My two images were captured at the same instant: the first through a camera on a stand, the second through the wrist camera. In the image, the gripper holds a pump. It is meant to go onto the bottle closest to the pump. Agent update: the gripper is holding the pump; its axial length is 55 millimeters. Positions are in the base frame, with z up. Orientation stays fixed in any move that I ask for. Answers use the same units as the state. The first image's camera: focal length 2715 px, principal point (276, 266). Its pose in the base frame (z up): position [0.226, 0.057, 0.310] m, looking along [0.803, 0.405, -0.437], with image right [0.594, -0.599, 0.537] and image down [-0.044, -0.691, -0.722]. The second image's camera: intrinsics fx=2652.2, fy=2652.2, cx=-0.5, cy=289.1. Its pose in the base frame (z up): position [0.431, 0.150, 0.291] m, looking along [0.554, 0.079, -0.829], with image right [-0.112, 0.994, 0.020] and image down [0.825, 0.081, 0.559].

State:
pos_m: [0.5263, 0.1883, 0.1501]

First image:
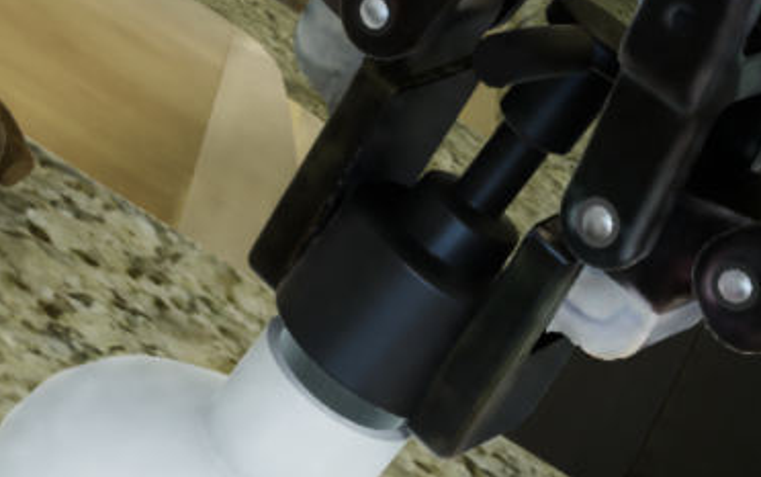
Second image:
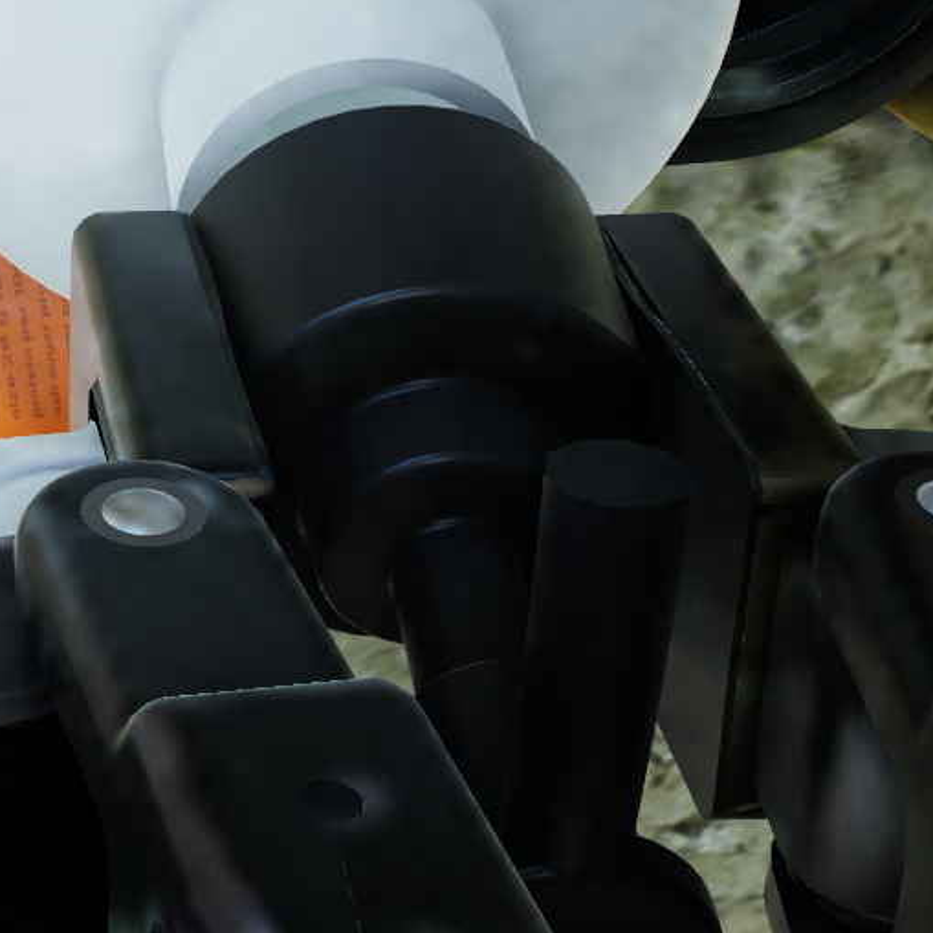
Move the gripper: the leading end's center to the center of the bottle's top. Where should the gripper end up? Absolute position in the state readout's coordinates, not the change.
[0.5239, 0.1870, 0.1472]
